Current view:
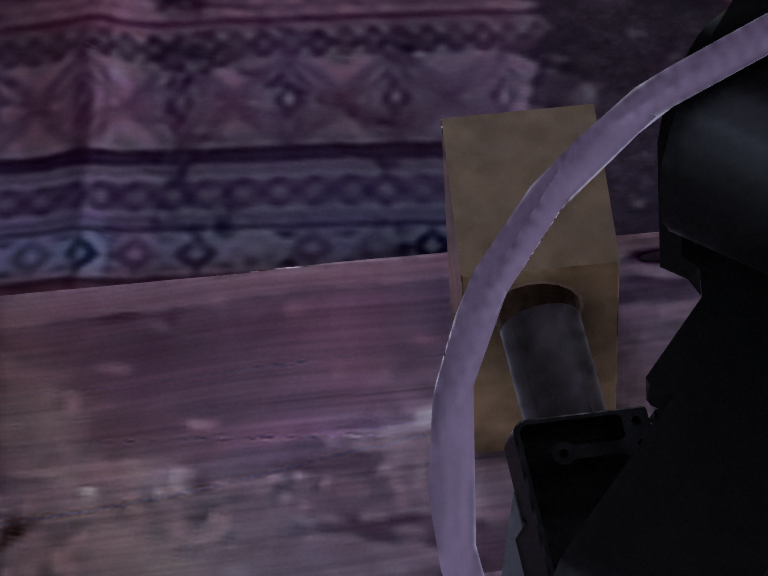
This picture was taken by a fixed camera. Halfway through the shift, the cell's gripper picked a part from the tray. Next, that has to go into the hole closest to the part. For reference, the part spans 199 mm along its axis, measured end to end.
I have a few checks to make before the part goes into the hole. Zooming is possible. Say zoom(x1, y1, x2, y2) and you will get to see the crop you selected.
zoom(450, 210, 670, 430)
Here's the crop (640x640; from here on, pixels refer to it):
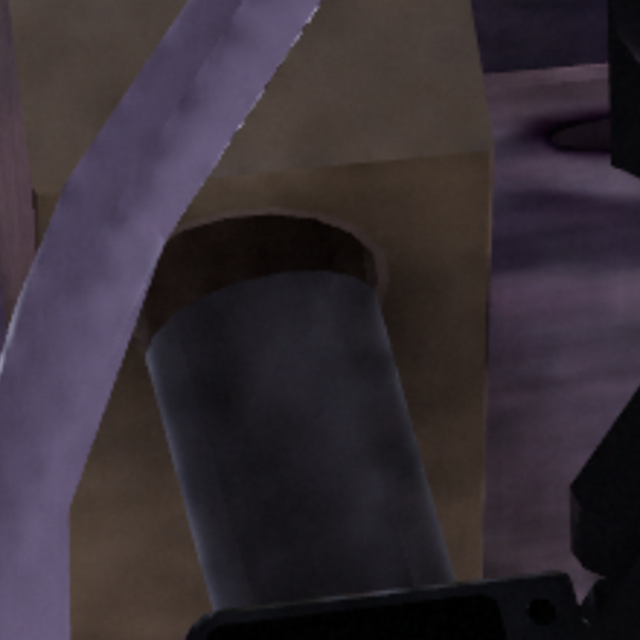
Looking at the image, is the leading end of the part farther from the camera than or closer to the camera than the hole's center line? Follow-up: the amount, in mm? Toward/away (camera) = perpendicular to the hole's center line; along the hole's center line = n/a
closer, 1.5 mm
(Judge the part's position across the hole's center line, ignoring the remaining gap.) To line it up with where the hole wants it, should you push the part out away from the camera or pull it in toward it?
Push out
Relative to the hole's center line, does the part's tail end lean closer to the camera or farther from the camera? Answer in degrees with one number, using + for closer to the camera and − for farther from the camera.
-8
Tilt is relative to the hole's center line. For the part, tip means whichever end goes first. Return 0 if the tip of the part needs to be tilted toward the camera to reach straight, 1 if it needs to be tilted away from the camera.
1
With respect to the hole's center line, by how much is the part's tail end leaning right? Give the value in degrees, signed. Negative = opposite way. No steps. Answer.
7
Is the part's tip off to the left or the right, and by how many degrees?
The left, 7°
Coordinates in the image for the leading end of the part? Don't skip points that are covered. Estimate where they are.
(262, 332)
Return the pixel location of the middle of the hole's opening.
(249, 291)
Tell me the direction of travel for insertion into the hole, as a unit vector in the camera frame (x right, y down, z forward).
[-0.09, -0.80, 0.60]
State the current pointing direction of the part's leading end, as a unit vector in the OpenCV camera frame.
[-0.22, -0.85, 0.48]
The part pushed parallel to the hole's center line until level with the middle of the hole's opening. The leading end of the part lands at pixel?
(254, 280)
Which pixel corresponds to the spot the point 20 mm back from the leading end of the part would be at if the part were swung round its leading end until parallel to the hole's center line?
(286, 502)
